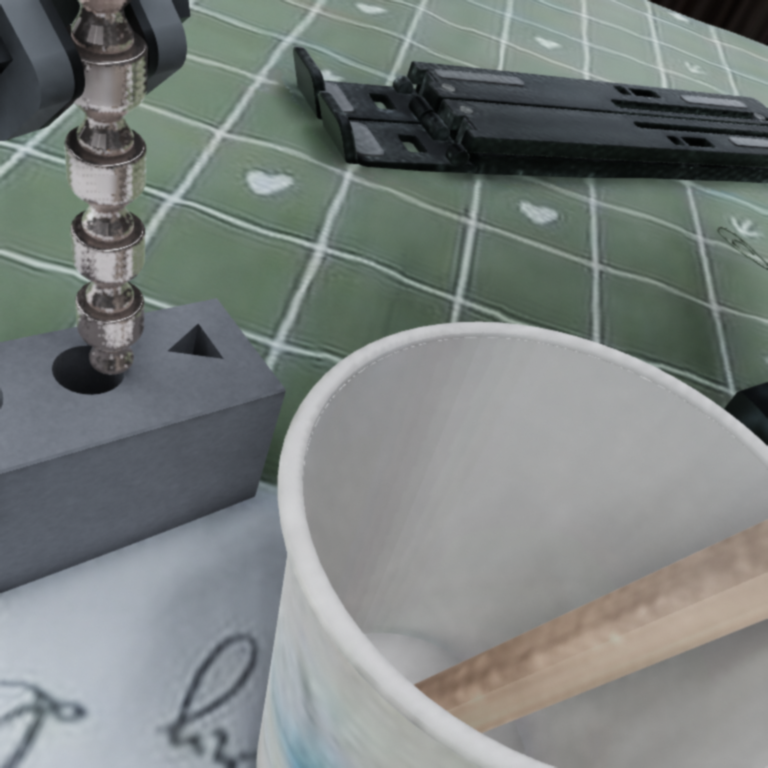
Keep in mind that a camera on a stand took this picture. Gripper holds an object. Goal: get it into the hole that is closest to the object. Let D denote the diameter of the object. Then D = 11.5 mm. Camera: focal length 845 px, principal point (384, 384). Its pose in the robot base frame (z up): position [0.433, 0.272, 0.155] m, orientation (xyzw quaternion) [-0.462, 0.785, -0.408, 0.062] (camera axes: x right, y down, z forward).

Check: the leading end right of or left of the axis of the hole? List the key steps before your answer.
Leading end at (111, 360), hole at (89, 369)
Gap along the axis ≈ 2.5 mm
Pushed straight in, it lands at (110, 369)
Its miss has a component of 21.7 px right
Scale that way ≈ 5.58 px/mm
Offset = 21.7 / 5.58 = 3.9 mm
So: Right
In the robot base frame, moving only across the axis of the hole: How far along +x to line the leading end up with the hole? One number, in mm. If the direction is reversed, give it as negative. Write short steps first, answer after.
Move right ≈ -3.9 mm, along [-0.43, -0.90, 0.00]
Move farther from the camera ≈ -0.5 mm, along [0.90, -0.43, 0.00]
x: -3.9 × -0.43 + -0.5 × 0.9 = 1.2 mm
So: 1.2
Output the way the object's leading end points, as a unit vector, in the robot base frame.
[0.02, -0.10, -1.00]
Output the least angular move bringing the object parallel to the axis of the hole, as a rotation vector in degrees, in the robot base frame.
[6, 1, 0]
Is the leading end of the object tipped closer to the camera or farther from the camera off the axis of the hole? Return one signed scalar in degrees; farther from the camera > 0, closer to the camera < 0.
3
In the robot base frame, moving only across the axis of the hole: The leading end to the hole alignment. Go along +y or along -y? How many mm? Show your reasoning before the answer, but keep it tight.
Move right ≈ -3.9 mm, along [-0.43, -0.90, 0.00]
Move farther from the camera ≈ -0.5 mm, along [0.90, -0.43, 0.00]
y: -3.9 × -0.9 + -0.5 × -0.43 = 3.7 mm
So: 3.7 mm +y
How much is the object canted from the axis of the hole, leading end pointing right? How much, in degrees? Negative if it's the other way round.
5
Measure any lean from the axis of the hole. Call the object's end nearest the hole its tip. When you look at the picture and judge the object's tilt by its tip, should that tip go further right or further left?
The tip should go further left.
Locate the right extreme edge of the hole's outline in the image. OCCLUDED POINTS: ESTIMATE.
(125, 372)
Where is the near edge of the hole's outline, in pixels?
(86, 394)
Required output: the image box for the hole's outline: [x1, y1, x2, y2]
[52, 345, 125, 394]
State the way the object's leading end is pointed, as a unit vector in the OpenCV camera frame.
[-0.21, 0.66, 0.72]
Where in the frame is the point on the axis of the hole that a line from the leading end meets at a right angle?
(89, 360)
